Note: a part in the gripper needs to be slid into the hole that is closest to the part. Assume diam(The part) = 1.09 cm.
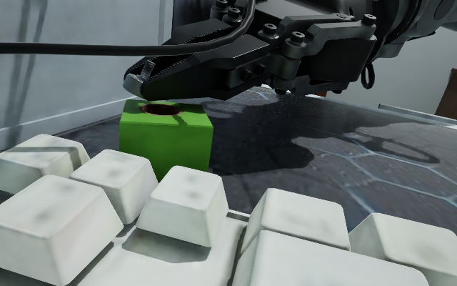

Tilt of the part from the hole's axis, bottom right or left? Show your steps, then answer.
Bottom at (136, 93)
10 mm back along its center line: (147, 68)
If it were straight, that would be at (136, 65)
The difference has a component of 11.0 px right
At about 2.89 px/mm, that's 11.0 / 2.89 = 3.8 mm
Its top leans asin(3.8 / 10) = 22° that way, so its bottom points left
Answer: Left
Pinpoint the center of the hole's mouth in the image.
(161, 109)
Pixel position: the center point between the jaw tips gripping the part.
(128, 88)
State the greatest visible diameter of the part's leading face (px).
31 px
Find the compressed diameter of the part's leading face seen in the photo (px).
5 px
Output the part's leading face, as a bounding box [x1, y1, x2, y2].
[121, 86, 150, 100]
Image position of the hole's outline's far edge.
(160, 104)
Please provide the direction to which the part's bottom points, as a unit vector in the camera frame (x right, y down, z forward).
[-0.48, 0.86, 0.18]
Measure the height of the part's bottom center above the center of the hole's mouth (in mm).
5.3 mm
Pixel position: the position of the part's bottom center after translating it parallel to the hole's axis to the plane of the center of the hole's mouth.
(135, 107)
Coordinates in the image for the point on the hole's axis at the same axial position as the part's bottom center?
(162, 95)
